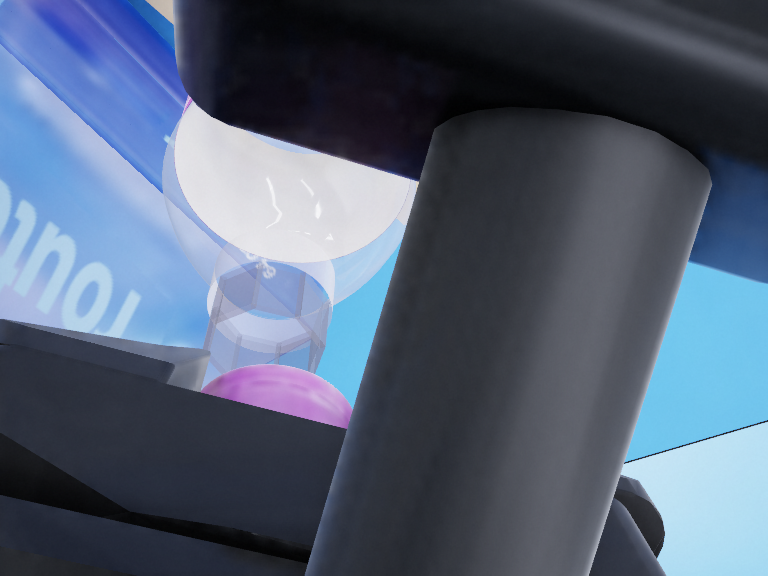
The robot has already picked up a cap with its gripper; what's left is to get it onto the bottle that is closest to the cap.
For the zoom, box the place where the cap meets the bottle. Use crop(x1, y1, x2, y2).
crop(170, 200, 490, 520)
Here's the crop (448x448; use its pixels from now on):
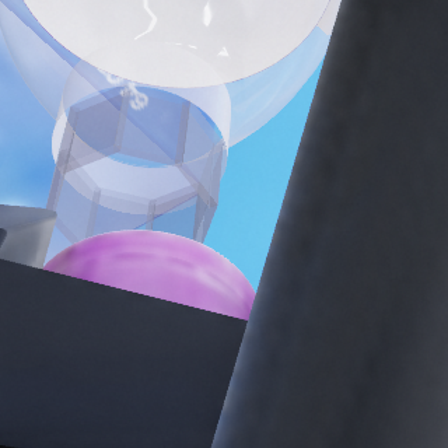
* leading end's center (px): (145, 316)
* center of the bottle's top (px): (130, 209)
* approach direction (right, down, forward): [0.01, -0.66, 0.75]
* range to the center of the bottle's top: 18.5 cm
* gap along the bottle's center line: 20.7 mm
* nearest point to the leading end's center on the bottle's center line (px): (112, 323)
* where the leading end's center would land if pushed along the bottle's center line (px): (160, 202)
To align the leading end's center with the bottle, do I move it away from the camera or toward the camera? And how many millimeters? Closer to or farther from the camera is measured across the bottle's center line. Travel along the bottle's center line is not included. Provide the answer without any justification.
away, 2.2 mm
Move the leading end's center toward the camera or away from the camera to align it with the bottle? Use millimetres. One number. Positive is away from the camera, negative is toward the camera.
2.2
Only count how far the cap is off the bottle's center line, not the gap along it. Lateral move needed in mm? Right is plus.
-4.0 mm
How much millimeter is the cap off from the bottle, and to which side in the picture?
4.0 mm to the right
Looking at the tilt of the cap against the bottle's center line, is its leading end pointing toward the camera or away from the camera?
away
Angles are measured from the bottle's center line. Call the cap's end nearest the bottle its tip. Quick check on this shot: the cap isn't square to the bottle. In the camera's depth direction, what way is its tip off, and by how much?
Away from the camera, 5°
